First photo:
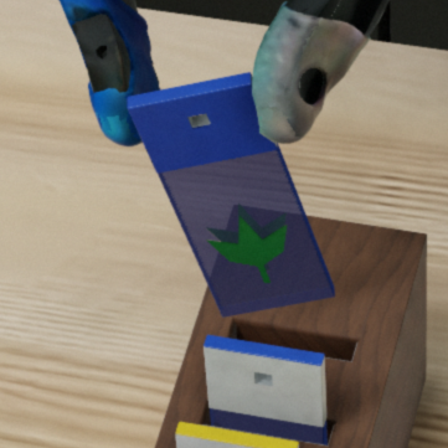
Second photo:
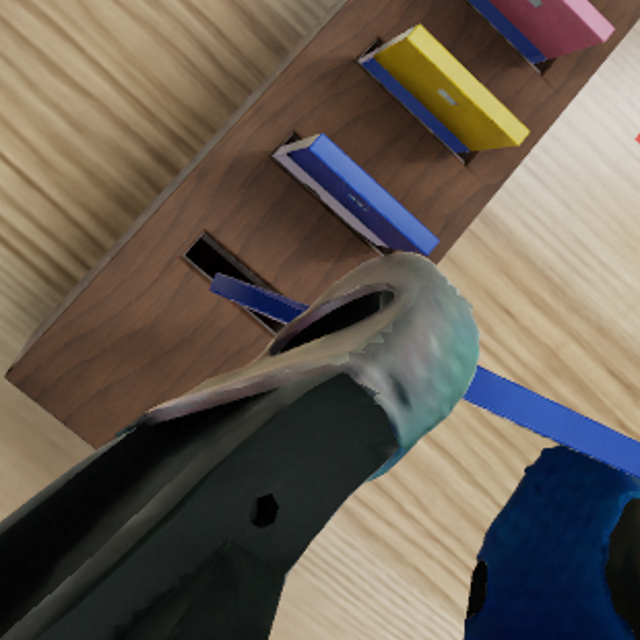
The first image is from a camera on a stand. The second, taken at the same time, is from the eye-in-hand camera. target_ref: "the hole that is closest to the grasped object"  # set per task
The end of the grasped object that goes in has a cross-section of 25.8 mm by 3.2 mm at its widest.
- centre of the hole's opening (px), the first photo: [293, 339]
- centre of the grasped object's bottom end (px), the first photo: [278, 302]
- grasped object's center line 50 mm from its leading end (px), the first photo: [221, 166]
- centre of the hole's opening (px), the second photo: [253, 295]
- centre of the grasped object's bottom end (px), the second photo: [279, 311]
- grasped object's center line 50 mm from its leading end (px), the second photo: [428, 371]
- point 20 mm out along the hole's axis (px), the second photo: [269, 307]
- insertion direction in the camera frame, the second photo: [-0.28, 0.02, 0.96]
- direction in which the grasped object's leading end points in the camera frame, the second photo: [-0.48, -0.02, 0.88]
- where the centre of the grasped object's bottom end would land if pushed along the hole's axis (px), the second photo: [267, 302]
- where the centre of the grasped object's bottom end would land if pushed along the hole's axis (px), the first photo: [280, 339]
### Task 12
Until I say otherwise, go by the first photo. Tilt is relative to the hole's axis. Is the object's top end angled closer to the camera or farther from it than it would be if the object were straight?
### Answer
It's angled closer to the camera.
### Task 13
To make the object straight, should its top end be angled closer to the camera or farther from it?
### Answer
It should be angled farther from the camera.
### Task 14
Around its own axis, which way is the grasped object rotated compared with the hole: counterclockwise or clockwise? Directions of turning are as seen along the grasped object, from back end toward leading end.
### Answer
counterclockwise
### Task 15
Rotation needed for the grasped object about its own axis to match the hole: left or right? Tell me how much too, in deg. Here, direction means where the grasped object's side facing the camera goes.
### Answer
left, 16 deg
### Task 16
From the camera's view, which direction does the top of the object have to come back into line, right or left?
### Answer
Right
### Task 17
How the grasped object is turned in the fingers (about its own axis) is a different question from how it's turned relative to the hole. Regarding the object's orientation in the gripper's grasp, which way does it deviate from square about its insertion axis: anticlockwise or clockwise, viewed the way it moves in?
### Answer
Anticlockwise
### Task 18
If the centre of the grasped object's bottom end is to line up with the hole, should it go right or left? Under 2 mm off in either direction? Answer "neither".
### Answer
right
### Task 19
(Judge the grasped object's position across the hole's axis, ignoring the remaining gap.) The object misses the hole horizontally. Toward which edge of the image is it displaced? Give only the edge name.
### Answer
left
